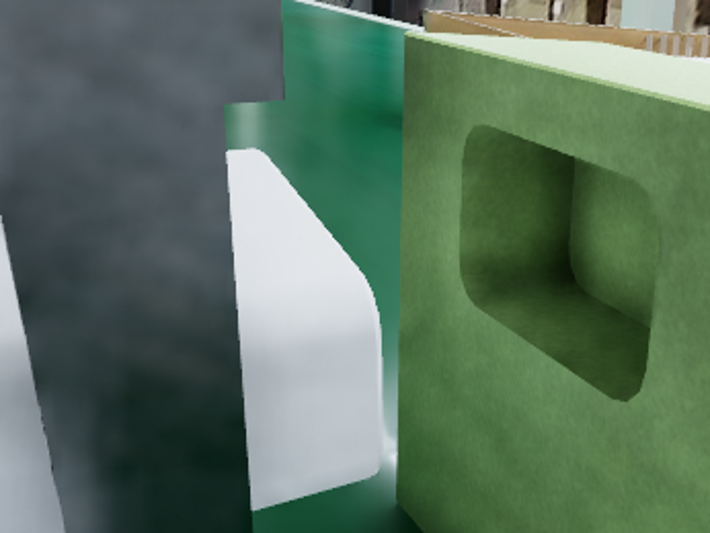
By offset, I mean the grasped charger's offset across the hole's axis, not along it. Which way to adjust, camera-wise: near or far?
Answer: Near.
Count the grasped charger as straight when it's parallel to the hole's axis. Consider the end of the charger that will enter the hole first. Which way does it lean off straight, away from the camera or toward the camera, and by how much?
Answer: Toward the camera, 3°
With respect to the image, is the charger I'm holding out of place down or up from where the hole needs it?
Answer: down
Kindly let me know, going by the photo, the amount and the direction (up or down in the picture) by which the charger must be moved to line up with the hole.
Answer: Up, 4 mm
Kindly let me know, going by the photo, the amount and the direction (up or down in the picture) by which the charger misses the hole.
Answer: Down, 4 mm
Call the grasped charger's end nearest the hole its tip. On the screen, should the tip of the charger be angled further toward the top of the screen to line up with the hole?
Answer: No
